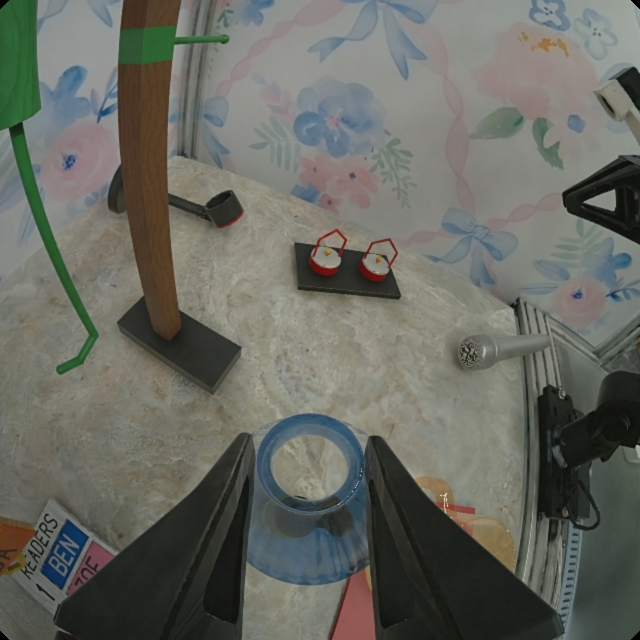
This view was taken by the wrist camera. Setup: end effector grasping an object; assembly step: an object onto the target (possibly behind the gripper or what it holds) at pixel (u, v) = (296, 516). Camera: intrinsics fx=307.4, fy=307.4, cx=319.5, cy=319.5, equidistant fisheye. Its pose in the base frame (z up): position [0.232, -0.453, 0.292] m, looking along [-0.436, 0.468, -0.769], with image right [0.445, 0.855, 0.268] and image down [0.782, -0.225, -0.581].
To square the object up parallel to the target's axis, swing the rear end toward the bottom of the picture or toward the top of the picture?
Down
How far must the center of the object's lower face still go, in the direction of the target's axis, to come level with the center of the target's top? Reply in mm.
Can't tell exactly from nearly end-on: about 30 to 52 mm. A look from the side would help.
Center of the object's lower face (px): x=309, y=497
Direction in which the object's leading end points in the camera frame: [-0.03, 0.65, 0.76]
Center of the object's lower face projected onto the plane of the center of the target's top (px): x=293, y=501
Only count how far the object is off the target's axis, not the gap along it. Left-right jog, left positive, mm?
-2.0 mm
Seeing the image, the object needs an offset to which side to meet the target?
The right
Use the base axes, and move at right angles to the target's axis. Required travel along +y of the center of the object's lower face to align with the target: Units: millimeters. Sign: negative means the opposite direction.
-3.1
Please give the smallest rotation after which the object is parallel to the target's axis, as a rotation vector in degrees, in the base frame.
[-10, 10, 0]
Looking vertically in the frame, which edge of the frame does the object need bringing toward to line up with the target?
The bottom edge
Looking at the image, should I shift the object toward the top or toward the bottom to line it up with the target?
Shift it toward the bottom of the image.
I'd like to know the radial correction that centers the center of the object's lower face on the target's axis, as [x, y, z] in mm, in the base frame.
[10.3, -3.1, 0.0]
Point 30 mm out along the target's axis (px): x=307, y=516
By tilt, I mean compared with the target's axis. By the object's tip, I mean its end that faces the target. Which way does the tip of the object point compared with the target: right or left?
Right
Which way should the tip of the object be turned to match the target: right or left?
Left
